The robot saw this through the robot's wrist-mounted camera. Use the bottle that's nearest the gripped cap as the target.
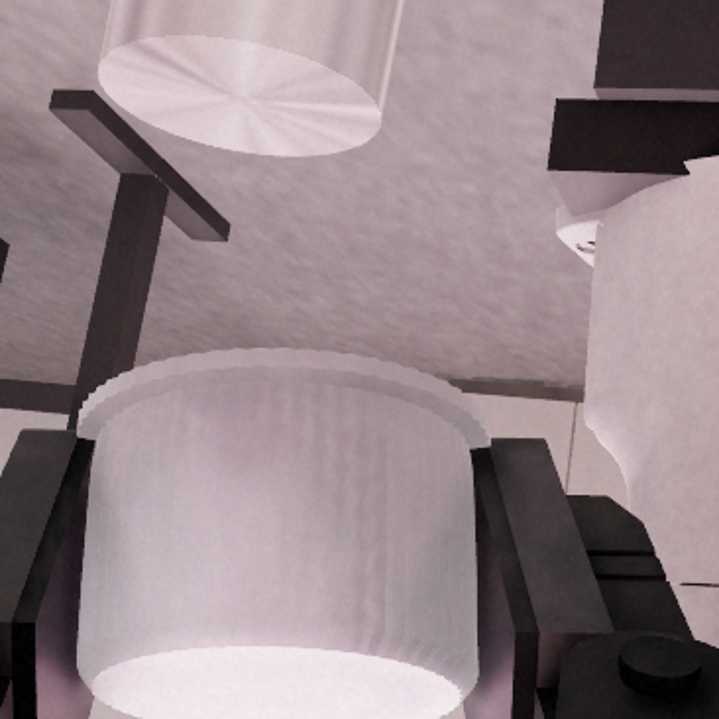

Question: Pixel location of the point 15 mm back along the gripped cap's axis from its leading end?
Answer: [278, 607]

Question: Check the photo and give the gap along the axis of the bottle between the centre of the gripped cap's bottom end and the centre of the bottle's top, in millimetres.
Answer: 29.1

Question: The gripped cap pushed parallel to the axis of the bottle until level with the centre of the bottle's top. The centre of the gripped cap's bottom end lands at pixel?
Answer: [337, 115]

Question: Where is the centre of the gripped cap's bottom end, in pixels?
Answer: [283, 431]

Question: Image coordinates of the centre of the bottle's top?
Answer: [238, 101]

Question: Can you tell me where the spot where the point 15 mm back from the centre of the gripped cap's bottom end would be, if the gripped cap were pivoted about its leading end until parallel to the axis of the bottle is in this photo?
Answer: [253, 610]

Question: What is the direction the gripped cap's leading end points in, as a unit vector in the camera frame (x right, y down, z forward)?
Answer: [0.03, -0.87, 0.50]

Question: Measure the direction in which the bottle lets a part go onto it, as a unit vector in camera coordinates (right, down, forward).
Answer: [0.17, -0.93, 0.33]

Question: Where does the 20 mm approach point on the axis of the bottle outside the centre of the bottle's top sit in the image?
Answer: [198, 312]

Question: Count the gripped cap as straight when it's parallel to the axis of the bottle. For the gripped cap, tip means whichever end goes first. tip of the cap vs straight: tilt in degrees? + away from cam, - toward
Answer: +11°

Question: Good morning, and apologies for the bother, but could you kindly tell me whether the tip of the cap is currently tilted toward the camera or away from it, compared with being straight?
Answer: Away

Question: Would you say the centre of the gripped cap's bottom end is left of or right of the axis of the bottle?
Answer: Right

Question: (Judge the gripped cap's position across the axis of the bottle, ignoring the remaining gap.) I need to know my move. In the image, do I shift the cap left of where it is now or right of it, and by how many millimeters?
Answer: Left of it, 9.0 mm

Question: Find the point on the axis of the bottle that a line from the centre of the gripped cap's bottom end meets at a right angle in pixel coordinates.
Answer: [178, 414]

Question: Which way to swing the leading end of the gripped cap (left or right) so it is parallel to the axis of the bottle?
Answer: Right

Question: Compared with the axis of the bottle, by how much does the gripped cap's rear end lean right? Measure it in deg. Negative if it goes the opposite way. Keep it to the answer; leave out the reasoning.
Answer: 7

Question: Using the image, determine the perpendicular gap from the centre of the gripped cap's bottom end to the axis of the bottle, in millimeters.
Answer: 9.0
